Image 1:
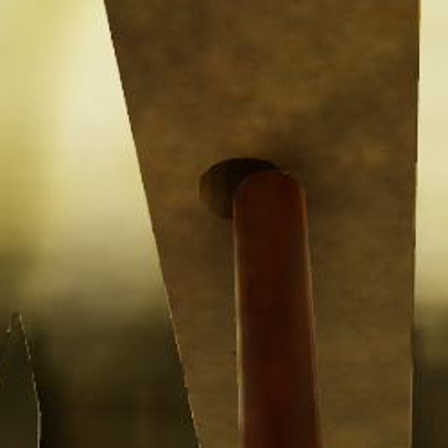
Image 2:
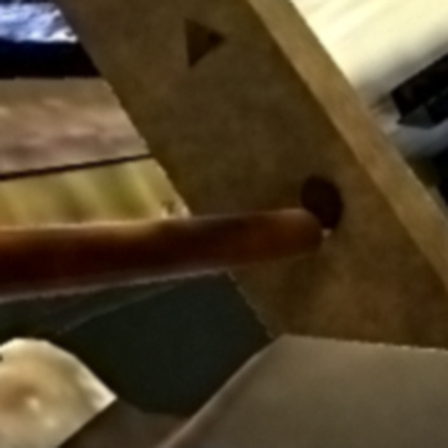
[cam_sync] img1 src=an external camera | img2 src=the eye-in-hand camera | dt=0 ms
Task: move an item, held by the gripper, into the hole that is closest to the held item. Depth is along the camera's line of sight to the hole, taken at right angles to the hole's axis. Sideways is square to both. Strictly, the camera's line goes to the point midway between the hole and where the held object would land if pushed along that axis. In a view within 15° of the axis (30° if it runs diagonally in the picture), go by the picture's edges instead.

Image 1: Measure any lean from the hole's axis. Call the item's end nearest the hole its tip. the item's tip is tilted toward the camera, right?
yes
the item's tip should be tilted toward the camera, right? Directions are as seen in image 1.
no
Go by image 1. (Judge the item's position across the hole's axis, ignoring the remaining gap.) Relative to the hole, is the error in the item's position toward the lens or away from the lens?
Toward the lens
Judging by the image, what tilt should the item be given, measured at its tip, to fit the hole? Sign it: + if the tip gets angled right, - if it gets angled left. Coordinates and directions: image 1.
3°
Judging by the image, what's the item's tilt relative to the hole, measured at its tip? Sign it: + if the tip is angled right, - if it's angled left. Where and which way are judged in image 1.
-3°
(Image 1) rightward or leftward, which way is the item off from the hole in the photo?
rightward
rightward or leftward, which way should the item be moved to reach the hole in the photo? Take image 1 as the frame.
leftward
